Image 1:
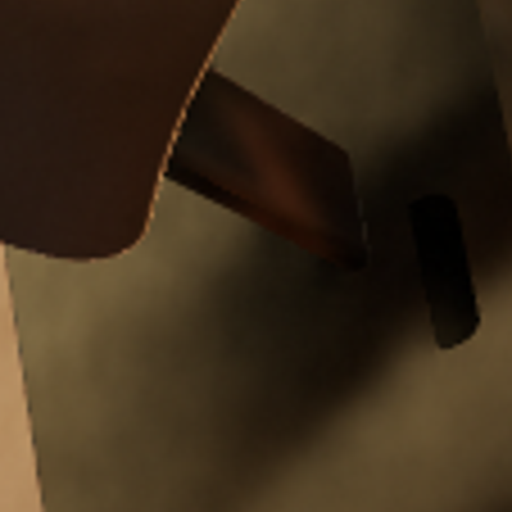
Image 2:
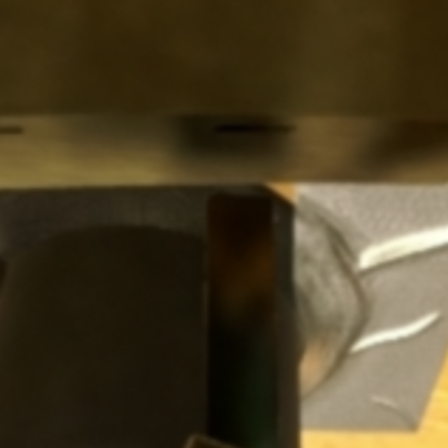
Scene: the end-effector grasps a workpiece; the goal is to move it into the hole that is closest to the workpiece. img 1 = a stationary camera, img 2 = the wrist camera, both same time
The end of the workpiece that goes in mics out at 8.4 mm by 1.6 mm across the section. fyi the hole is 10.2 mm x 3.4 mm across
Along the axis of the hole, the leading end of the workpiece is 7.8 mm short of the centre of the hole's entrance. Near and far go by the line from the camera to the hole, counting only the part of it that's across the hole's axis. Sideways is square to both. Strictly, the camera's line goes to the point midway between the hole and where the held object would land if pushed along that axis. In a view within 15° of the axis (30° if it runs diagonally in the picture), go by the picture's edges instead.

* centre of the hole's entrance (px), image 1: (444, 268)
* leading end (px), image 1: (355, 211)
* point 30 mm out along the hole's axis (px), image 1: (123, 144)
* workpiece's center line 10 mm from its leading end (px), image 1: (261, 158)
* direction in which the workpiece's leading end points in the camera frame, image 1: [0.60, 0.17, 0.78]
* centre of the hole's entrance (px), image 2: (255, 128)
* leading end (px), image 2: (240, 194)
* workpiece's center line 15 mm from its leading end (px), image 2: (243, 320)
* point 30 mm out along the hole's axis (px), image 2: (269, 381)
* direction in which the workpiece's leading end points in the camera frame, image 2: [-0.03, -0.99, 0.13]
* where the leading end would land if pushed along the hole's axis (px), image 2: (236, 130)
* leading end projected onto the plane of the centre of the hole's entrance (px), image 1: (428, 240)
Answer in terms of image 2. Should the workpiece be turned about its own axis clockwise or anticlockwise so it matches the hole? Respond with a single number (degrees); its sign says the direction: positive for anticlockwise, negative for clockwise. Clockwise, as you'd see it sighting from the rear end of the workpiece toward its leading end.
-1.4
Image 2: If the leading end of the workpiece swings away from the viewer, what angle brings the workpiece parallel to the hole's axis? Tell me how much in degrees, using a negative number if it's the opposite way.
-4.7
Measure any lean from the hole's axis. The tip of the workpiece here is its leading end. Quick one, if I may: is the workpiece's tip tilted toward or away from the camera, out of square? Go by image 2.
Away
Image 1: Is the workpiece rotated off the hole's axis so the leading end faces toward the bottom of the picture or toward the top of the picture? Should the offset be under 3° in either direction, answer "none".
down
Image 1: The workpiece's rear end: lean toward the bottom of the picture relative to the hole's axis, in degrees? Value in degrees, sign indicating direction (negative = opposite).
-4.6
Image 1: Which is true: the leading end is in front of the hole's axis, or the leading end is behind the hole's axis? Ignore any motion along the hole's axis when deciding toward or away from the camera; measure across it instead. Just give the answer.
behind
